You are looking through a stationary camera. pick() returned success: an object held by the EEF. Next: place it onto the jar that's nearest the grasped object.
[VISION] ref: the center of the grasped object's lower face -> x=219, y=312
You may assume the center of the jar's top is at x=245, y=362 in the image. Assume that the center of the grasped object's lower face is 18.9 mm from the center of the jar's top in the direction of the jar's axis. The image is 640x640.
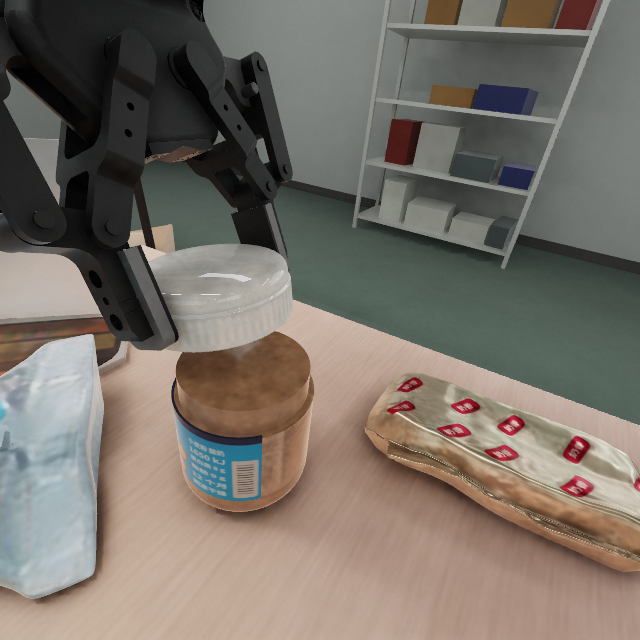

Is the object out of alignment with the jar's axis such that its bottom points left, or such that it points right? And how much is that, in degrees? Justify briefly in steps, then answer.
Bottom at x=219, y=312
20 mm back along its center line: x=211, y=272
If it were straight, that would be at x=217, y=274
The difference has a component of 5.4 px left
At about 2.33 px/mm, that's 5.4 / 2.33 = 2.3 mm
Its tail end leans asin(2.3 / 20) = 7° that way, so its bottom points right
Final answer: right, 7°

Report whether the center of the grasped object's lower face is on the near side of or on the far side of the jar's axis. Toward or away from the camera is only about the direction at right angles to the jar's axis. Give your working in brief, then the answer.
Bottom at x=219, y=312, jar at x=245, y=362
Gap along the axis ≈ 18.9 mm
Pushed straight on, it lands at x=220, y=344
Its miss has a component of 19.1 px to the far side
Scale that way ≈ 1.25 px/mm
Offset = 19.1 / 1.25 = 15.3 mm
Final answer: far side

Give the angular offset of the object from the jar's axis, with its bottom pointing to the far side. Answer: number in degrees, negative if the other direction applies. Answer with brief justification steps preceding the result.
Bottom at x=219, y=312
20 mm back along its center line: x=211, y=272
If it were straight, that would be at x=217, y=274
The difference has a component of 1.8 px to the far side
At about 0.97 px/mm, that's 1.8 / 0.97 = 1.9 mm
Its tail end leans asin(1.9 / 20) = 5° that way, so its bottom points to the near side
Final answer: -5

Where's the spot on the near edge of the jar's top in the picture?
x=248, y=411

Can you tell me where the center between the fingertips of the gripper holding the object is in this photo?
x=224, y=306

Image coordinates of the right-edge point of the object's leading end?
x=292, y=303

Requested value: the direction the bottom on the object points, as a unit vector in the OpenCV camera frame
[0.04, 0.88, 0.47]

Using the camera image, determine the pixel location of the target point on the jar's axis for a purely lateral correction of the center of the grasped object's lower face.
x=245, y=329
